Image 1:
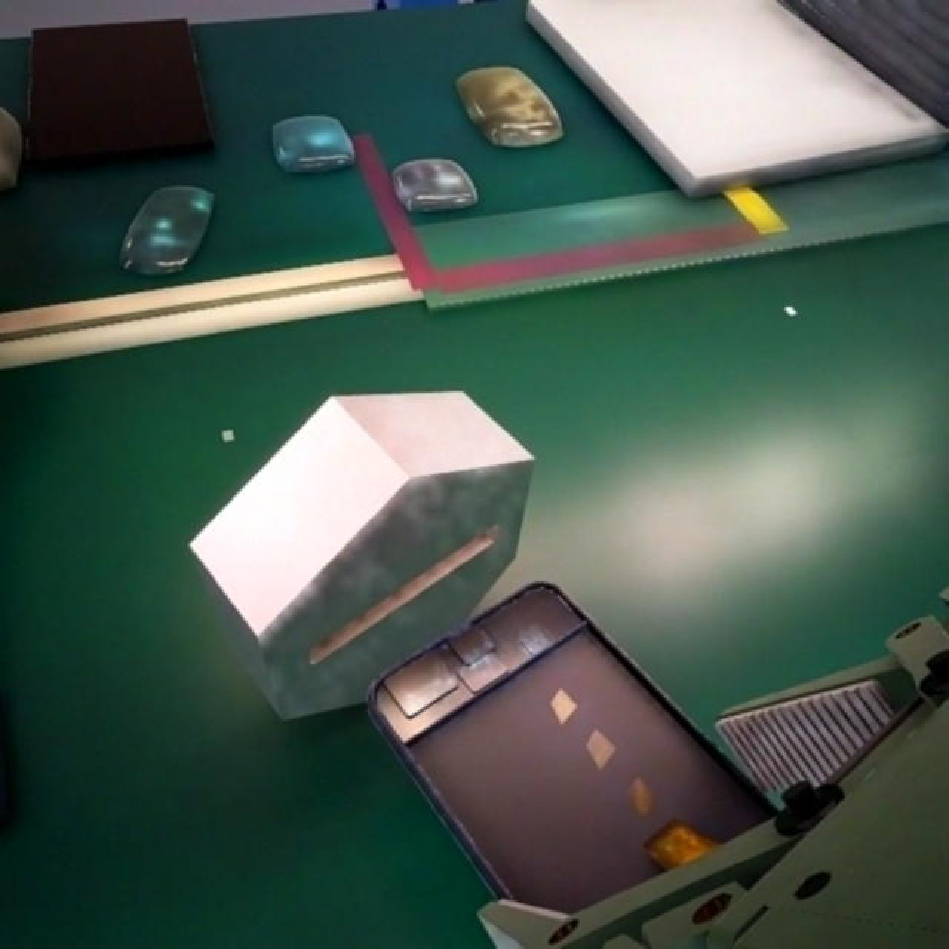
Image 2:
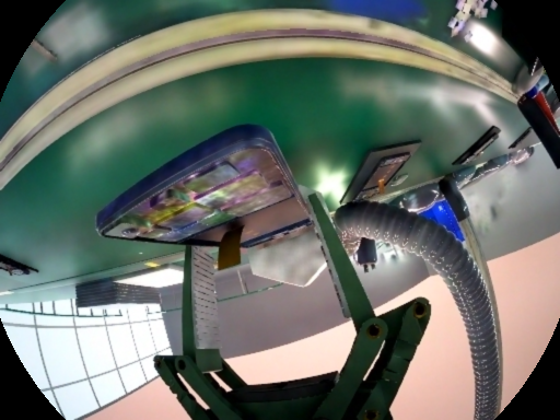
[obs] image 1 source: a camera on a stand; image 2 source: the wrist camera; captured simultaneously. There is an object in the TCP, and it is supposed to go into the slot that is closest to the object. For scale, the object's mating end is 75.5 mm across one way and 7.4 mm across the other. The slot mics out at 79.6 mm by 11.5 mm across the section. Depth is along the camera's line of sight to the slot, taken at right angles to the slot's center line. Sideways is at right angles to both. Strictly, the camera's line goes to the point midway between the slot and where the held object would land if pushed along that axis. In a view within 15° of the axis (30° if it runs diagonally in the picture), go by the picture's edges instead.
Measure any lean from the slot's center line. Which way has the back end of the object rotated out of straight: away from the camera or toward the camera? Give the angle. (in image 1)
Toward the camera, 8°

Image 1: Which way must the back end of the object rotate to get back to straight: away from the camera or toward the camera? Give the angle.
Away from the camera, 8°

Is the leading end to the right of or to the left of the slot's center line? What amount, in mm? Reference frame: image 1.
3 mm right

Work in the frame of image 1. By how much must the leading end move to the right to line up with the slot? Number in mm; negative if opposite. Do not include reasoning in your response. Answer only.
-3

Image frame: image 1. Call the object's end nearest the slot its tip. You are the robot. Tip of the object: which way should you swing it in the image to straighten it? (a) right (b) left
b

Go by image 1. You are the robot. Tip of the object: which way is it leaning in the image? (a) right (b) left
a

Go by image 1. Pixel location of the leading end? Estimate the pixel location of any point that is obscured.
(456, 631)

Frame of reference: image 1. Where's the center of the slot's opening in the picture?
(409, 591)

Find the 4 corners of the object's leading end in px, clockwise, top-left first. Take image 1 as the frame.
(367, 679), (535, 575), (534, 588), (369, 691)

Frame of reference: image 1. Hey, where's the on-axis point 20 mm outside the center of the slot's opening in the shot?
(447, 633)

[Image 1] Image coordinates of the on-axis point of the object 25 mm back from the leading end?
(503, 687)

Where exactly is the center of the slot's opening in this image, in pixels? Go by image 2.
(286, 234)

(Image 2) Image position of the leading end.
(279, 233)

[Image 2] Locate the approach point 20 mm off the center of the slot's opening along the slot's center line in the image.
(280, 231)

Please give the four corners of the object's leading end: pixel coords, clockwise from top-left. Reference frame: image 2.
(249, 240), (308, 219), (310, 226), (251, 247)

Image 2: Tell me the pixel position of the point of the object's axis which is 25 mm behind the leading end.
(273, 231)

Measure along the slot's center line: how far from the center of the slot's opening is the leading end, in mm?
22 mm

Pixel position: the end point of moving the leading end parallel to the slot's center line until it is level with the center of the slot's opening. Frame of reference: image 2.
(285, 236)

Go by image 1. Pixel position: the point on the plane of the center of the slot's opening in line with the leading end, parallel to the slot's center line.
(414, 584)

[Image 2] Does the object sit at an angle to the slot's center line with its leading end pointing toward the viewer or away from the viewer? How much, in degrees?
8° away

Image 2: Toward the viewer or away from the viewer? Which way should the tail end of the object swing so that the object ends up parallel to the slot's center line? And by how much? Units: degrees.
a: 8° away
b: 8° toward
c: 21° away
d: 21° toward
a
